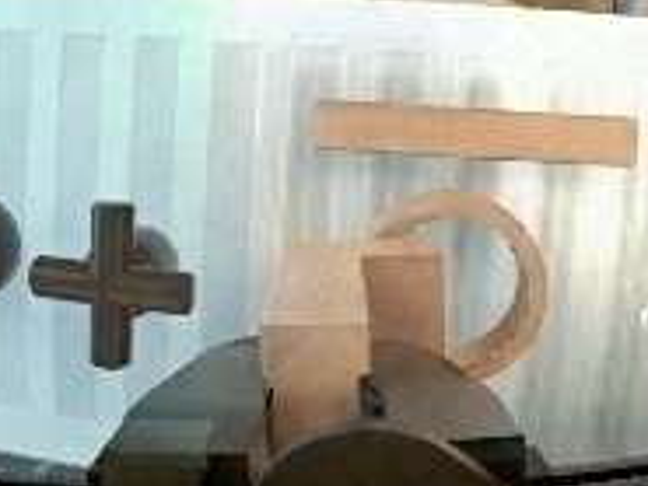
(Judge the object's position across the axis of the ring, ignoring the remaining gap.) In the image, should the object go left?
No

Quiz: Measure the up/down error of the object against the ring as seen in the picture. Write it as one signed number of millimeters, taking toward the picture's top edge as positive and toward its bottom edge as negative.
-2.3 mm

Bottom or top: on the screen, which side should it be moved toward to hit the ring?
top

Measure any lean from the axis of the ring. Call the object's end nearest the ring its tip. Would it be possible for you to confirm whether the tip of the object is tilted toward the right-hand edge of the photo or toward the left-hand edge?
It is tilted toward the left-hand edge.

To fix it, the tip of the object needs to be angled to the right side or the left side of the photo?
It needs to be angled to the right side.

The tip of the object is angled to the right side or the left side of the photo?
It is angled to the left side.
